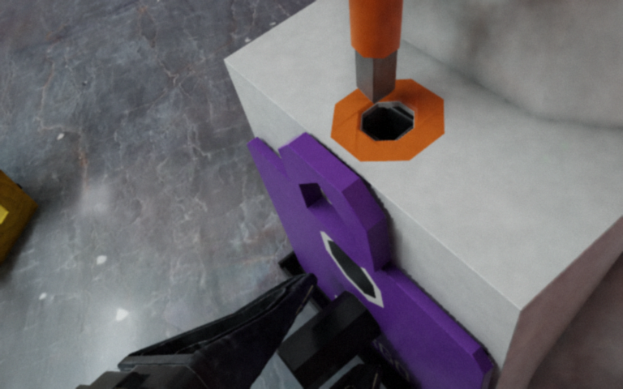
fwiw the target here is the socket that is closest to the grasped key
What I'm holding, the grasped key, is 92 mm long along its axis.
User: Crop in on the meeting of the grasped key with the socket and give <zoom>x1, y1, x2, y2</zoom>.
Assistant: <zoom>260, 10, 450, 200</zoom>
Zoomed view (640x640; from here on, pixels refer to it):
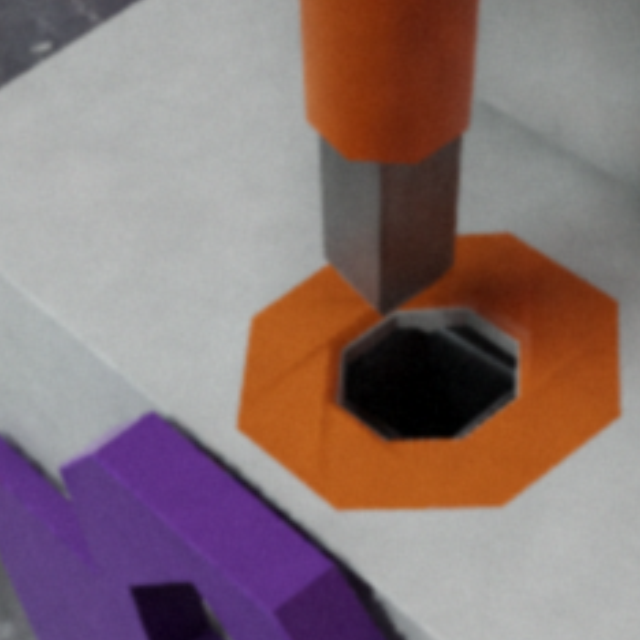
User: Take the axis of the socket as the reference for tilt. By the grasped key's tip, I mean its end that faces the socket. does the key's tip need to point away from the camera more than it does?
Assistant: no
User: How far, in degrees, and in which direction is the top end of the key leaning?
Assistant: 5° to the right
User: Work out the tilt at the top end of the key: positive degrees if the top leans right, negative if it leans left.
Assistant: +5°
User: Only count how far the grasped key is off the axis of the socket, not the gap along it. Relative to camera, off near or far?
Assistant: Far
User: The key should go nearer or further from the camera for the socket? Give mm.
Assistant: Nearer, 5.4 mm.
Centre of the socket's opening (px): (427, 364)
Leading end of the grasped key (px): (388, 281)
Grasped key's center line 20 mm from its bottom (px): (390, 120)
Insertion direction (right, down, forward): [0.19, 0.58, 0.79]
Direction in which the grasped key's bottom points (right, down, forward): [0.10, 0.44, 0.89]
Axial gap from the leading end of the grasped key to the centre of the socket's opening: 5.2 mm
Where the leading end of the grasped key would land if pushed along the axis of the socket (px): (393, 324)
